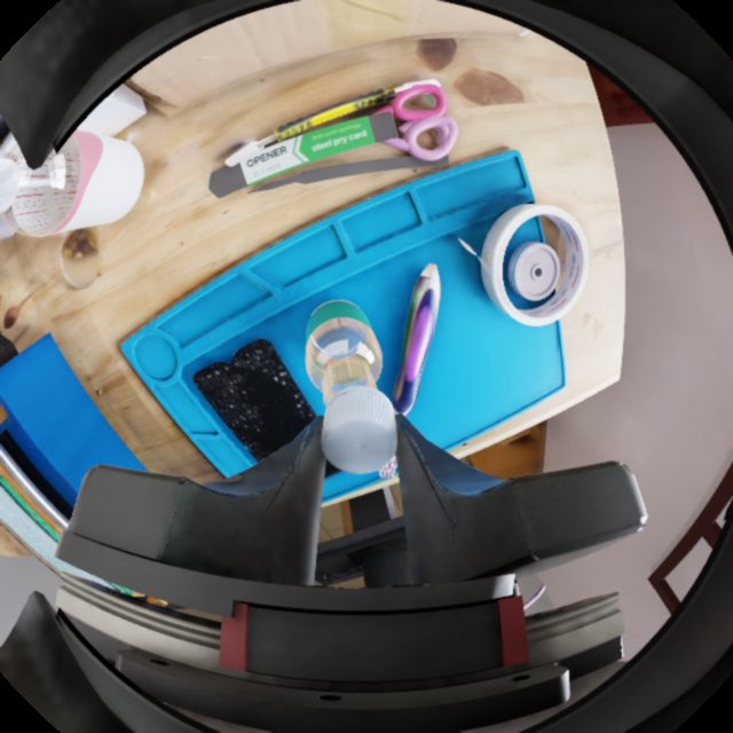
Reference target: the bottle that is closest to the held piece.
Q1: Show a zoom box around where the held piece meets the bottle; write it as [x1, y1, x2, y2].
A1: [310, 340, 430, 460]
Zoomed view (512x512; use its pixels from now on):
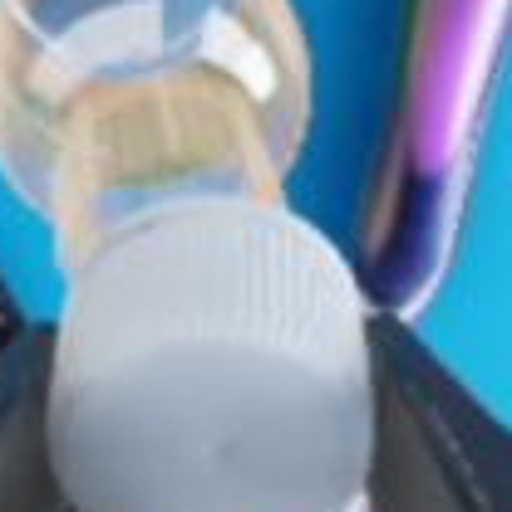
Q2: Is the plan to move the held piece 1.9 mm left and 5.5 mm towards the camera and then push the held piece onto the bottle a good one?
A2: Not yet. Swing the held piece's tail end 7.7 degrees right and 2.7 degrees away from the camera, pivoting on its leading end. Then make that move, and guide it straight on.
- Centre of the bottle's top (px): (179, 257)
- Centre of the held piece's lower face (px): (211, 321)
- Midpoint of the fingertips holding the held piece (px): (210, 304)
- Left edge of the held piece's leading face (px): (67, 340)
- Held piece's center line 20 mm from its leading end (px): (209, 437)
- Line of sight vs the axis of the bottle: 33.5 degrees
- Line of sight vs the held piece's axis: 34.3 degrees
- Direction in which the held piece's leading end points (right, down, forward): [-0.01, -0.43, 0.90]
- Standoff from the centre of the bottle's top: 5.4 mm
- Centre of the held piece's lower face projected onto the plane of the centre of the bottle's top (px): (205, 293)
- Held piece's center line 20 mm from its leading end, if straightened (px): (239, 440)
